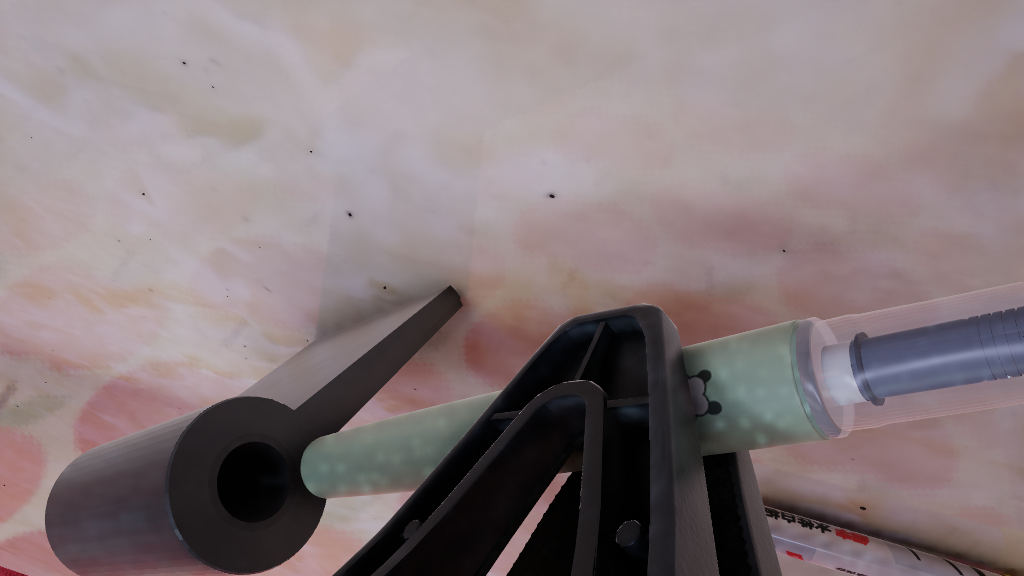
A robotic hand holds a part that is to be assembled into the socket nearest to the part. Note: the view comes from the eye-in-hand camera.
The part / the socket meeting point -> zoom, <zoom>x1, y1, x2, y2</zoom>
<zoom>110, 206, 480, 576</zoom>
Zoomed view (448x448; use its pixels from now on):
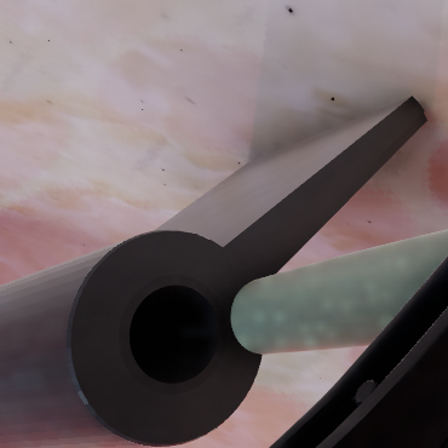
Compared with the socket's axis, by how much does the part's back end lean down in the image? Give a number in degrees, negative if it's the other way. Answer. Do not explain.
1
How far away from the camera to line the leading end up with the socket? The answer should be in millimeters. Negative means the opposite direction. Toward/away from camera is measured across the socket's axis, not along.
-9.5
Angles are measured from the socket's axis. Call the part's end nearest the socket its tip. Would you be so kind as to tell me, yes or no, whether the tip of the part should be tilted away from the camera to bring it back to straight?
Yes
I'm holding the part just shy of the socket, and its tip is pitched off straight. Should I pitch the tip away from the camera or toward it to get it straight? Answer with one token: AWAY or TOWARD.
AWAY
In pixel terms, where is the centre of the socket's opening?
(175, 333)
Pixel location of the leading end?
(256, 317)
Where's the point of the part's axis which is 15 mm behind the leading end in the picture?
(329, 304)
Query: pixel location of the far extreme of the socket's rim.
(217, 324)
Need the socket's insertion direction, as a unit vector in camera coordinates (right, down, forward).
[-0.73, 0.27, 0.63]
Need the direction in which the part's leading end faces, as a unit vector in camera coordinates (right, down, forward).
[-0.76, 0.26, 0.60]
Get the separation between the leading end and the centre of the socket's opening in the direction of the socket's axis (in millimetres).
4.0
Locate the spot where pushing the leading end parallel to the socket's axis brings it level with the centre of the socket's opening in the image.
(239, 320)
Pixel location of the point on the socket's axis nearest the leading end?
(191, 330)
